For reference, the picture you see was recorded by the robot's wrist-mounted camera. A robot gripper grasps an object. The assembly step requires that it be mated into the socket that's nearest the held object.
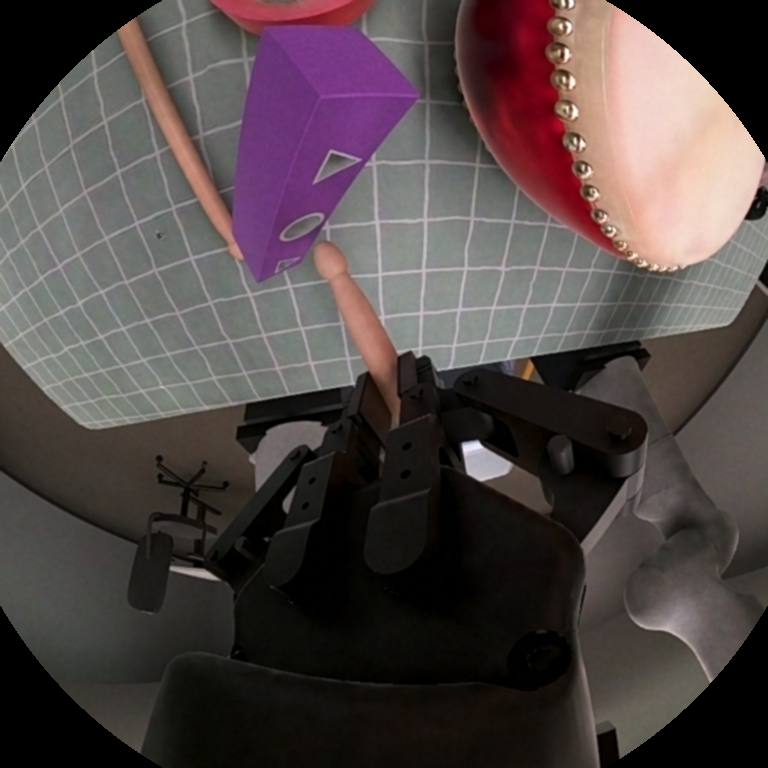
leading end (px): [320, 242]
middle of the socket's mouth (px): [302, 227]
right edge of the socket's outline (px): [320, 217]
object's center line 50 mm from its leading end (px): [369, 335]
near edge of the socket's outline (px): [298, 221]
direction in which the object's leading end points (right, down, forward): [-0.46, -0.88, -0.14]
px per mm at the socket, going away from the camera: 0.7
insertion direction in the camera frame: [-0.47, -0.85, -0.23]
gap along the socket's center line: 9 mm
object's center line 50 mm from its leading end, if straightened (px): [370, 334]
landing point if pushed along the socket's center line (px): [312, 228]
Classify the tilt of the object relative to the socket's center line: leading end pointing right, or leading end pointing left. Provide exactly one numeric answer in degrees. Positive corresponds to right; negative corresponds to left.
1
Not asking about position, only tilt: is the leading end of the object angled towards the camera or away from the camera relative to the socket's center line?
away
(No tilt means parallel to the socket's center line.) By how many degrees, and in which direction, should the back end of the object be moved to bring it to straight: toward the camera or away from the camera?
5°, away from the camera
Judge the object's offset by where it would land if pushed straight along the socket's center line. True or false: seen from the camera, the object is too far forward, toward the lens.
False
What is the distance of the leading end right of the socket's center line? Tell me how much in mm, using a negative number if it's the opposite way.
4
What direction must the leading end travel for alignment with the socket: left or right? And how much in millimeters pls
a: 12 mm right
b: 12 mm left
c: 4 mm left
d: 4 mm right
c
